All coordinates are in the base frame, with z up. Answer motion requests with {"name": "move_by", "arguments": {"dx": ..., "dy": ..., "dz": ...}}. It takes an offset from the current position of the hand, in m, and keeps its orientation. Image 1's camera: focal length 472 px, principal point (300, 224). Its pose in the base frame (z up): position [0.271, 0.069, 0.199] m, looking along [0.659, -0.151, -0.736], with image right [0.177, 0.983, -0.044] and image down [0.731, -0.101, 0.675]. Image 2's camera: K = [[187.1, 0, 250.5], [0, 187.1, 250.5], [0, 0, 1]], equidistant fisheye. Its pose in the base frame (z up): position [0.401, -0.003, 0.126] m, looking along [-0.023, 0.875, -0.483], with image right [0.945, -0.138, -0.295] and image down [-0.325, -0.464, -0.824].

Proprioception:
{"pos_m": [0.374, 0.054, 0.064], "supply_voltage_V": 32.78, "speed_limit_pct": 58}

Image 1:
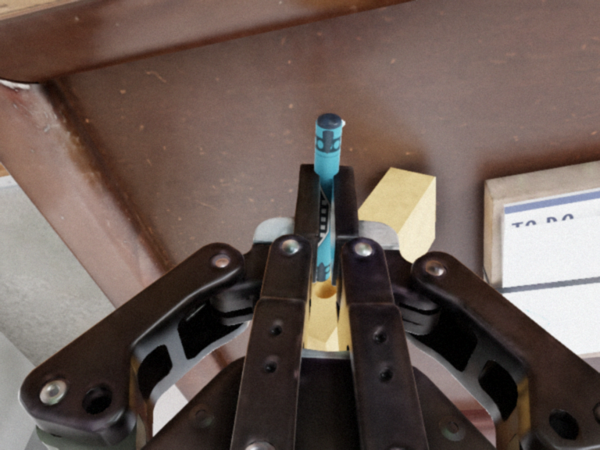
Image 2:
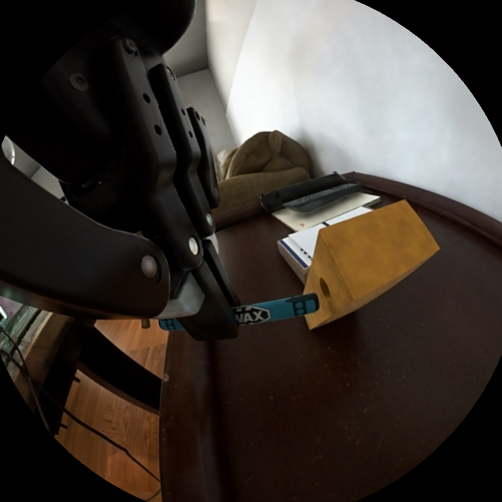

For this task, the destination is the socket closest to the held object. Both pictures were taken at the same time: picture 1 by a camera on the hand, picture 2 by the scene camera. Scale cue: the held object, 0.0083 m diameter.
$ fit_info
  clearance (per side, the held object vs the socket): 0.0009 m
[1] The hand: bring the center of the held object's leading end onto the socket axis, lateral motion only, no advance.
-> {"name": "move_by", "arguments": {"dx": 0.000, "dy": 0.002, "dz": 0.004}}
